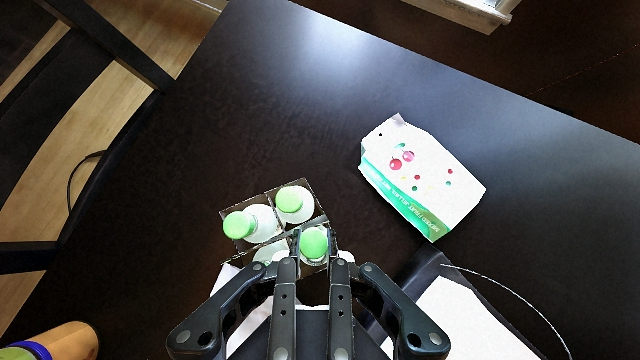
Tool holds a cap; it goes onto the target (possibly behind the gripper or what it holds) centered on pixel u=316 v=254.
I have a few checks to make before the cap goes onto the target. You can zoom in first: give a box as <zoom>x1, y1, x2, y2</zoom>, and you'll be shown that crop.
<zoom>260, 180, 360, 280</zoom>
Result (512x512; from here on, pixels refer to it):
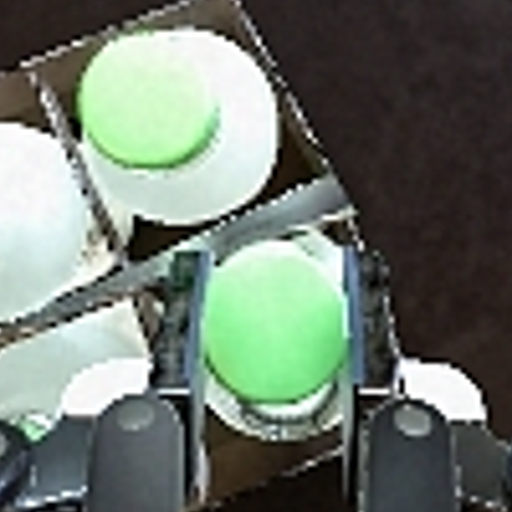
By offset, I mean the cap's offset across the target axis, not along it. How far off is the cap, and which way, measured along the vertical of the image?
12 mm toward the top
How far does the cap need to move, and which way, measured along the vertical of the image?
12 mm toward the bottom
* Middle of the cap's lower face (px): (274, 314)
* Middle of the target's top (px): (286, 383)
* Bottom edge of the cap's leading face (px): (274, 390)
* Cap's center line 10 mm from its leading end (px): (274, 320)
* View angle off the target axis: 10°
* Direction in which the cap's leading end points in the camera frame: [-0.03, 0.20, 0.98]
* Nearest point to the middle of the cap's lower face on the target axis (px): (287, 387)
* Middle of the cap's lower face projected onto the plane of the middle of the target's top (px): (274, 312)
